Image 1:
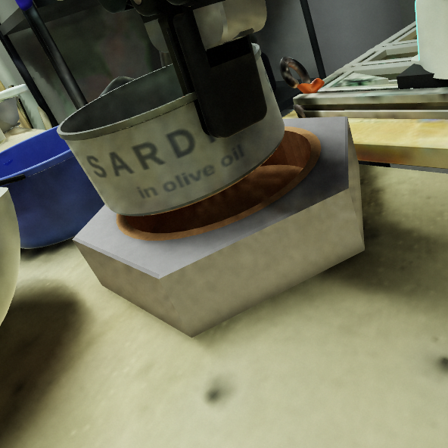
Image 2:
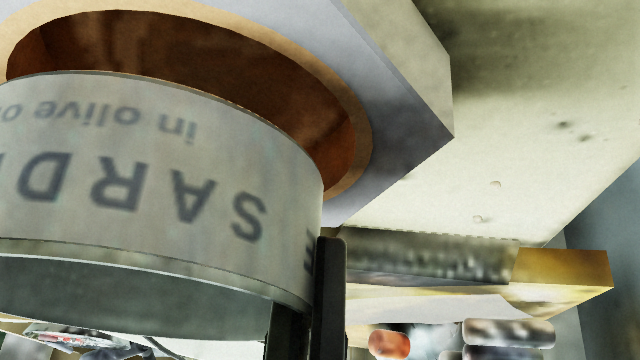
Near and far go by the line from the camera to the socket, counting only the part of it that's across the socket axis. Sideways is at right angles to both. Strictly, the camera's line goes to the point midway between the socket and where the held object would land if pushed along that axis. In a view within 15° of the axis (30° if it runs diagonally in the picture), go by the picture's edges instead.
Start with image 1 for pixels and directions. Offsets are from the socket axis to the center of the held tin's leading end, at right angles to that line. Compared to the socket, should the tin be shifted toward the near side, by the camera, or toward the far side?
Toward the near side, 4.2 mm.
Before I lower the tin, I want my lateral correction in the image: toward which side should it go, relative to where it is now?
The right.
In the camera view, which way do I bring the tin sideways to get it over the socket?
To the right
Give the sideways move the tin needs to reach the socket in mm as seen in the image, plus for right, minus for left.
+6.1 mm
